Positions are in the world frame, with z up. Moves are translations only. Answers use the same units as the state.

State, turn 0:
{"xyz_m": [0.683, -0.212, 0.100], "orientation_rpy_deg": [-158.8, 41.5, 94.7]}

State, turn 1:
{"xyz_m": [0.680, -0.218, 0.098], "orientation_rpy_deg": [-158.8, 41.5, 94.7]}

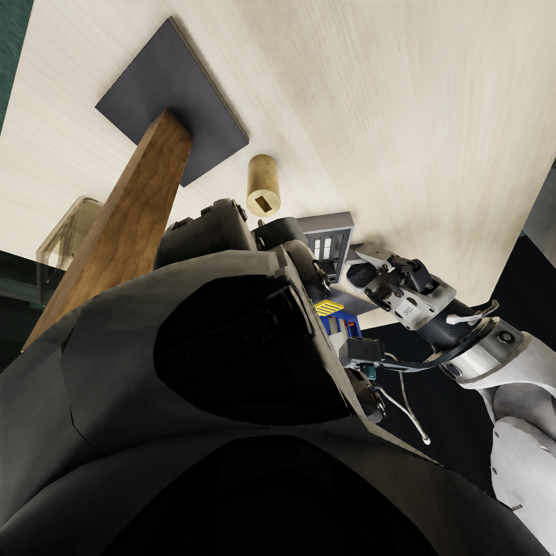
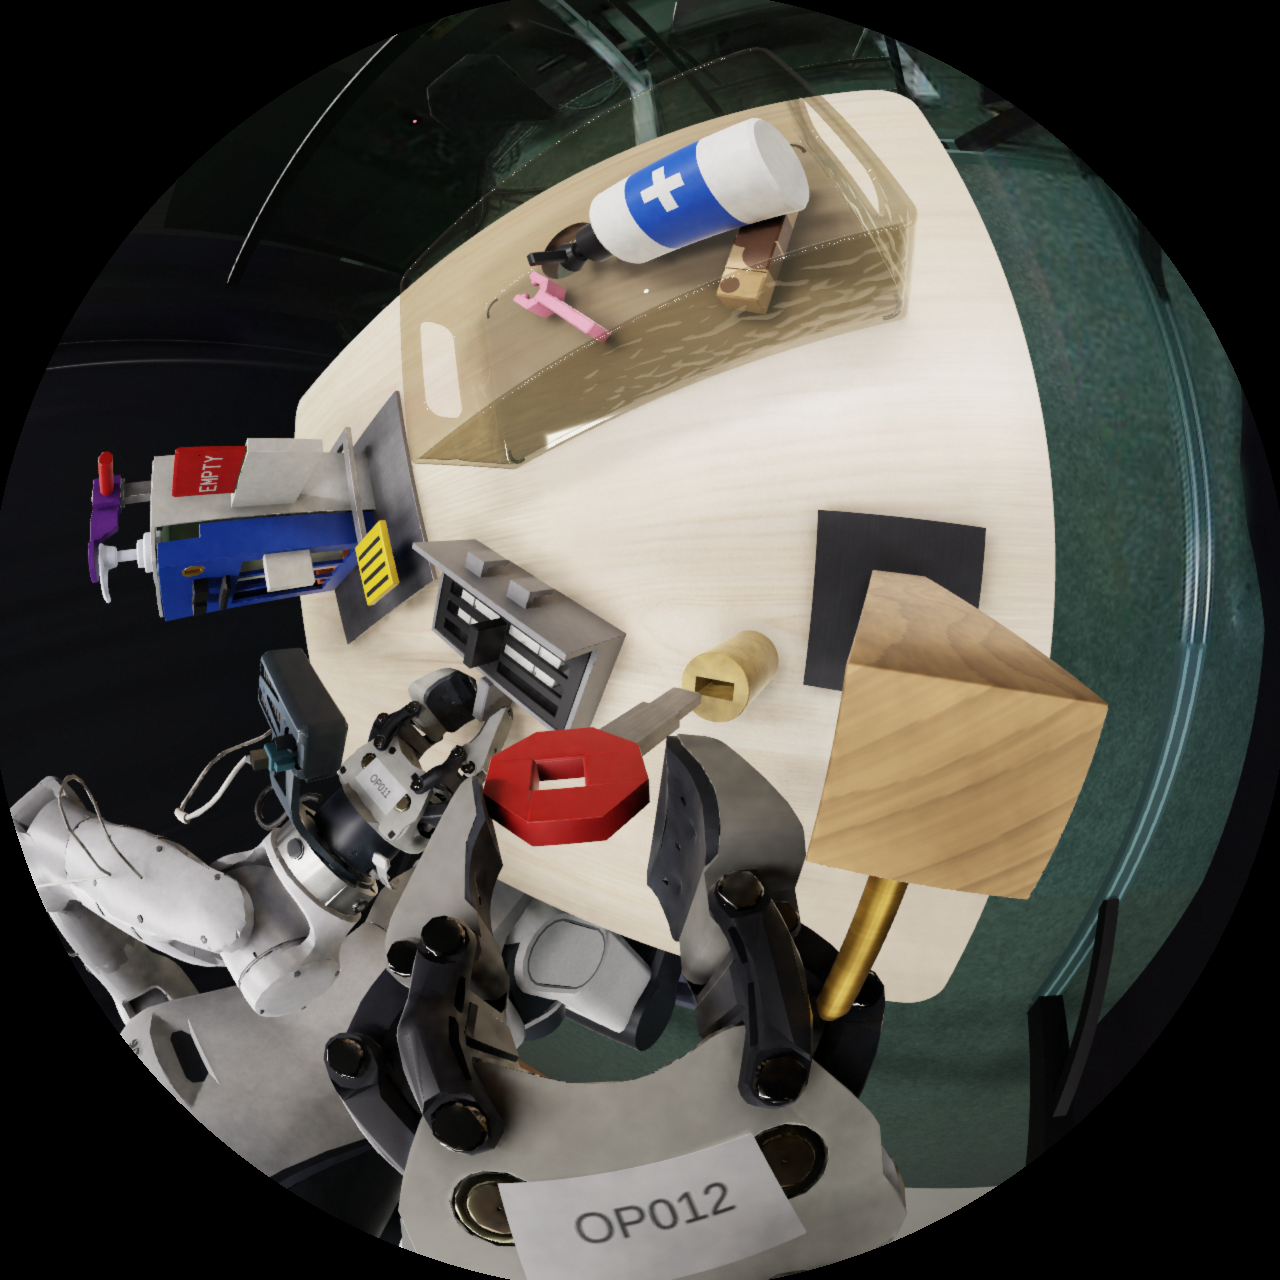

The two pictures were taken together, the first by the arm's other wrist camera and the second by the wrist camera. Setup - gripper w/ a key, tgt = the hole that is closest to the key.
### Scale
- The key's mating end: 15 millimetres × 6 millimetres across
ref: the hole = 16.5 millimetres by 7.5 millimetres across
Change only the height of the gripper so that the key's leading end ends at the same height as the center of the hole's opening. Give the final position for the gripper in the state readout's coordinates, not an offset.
[0.680, -0.218, 0.081]
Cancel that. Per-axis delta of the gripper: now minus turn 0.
[-0.003, -0.006, -0.002]
